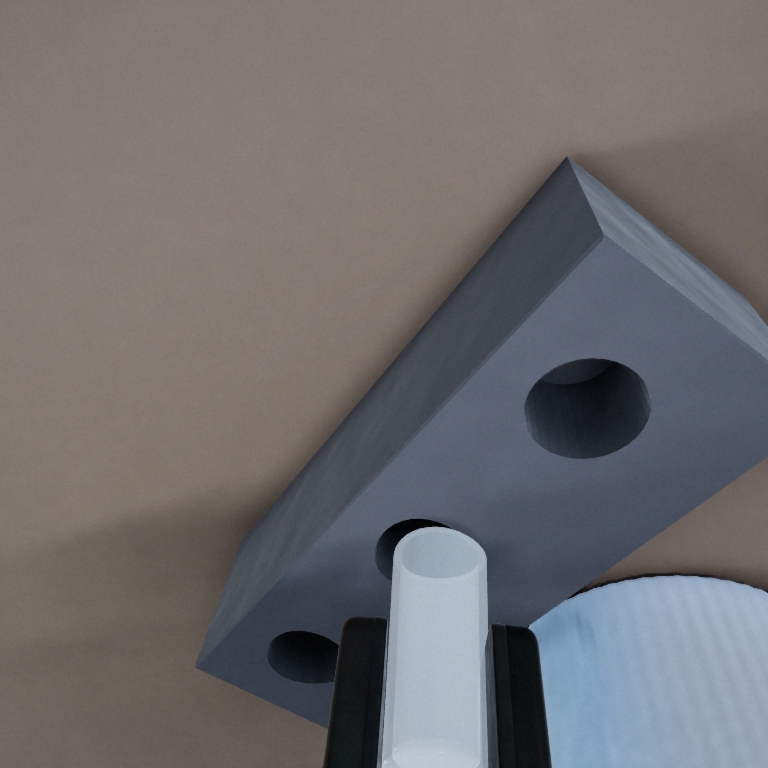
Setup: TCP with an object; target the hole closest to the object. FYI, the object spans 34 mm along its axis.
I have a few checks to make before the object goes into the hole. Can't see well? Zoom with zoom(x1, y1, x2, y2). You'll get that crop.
zoom(200, 350, 580, 730)
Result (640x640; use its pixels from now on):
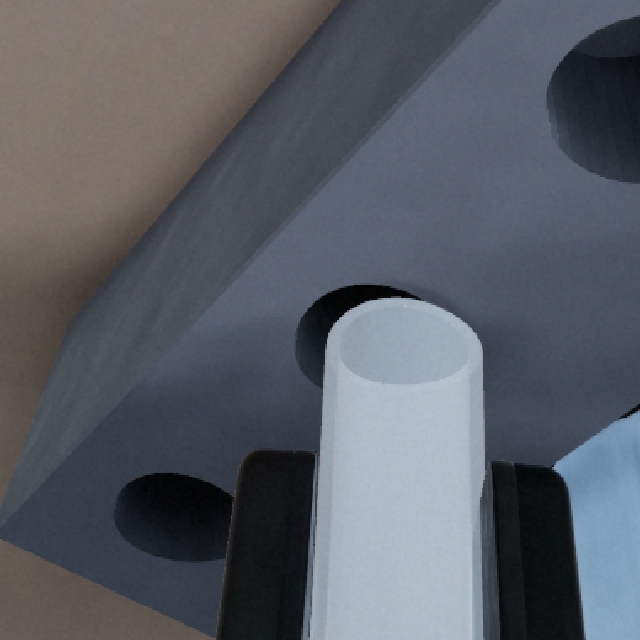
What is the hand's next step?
Swing the object's back end 7° toward the camera, pivoting on its leading end. Shift the object 2.6 mm left and 2.5 mm away from the camera. Then slide it straight in.
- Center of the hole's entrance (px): (376, 347)
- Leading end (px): (402, 347)
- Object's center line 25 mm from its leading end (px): (397, 596)
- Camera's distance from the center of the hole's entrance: 12.1 cm
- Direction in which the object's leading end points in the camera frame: [0.08, -0.64, 0.76]
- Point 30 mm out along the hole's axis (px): (357, 627)
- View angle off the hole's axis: 48°
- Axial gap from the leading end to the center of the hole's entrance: 2.0 mm
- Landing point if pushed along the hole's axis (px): (402, 332)
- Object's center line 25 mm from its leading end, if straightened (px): (392, 577)
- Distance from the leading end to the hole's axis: 3.7 mm
